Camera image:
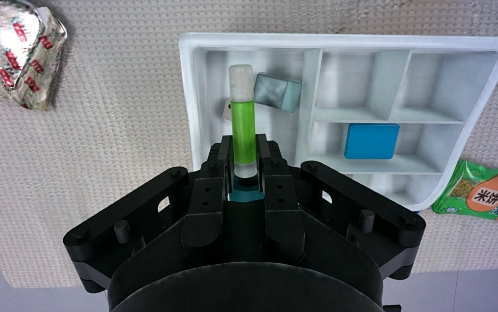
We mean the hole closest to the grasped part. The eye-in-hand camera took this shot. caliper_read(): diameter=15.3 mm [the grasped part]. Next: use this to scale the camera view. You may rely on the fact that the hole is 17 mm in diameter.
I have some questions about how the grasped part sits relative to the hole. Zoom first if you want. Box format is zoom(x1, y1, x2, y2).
zoom(170, 80, 290, 200)
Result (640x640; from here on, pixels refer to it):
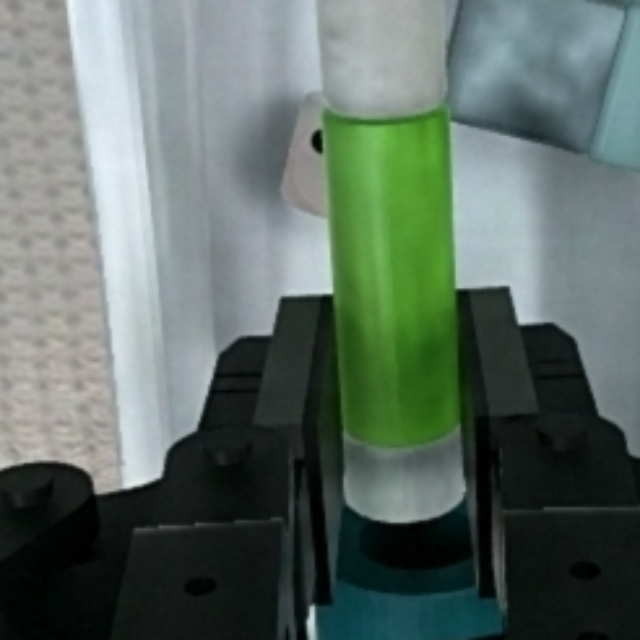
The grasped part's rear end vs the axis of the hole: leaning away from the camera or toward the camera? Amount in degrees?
0°
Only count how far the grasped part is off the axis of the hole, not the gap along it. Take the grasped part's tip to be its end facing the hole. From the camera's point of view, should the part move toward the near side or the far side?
Toward the far side.
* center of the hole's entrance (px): (421, 537)
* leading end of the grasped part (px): (405, 495)
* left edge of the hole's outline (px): (356, 540)
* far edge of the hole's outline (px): (419, 508)
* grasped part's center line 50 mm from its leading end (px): (384, 105)
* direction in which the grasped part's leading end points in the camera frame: [0.04, 0.91, 0.41]
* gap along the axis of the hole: 0.0084 m
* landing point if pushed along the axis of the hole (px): (407, 553)
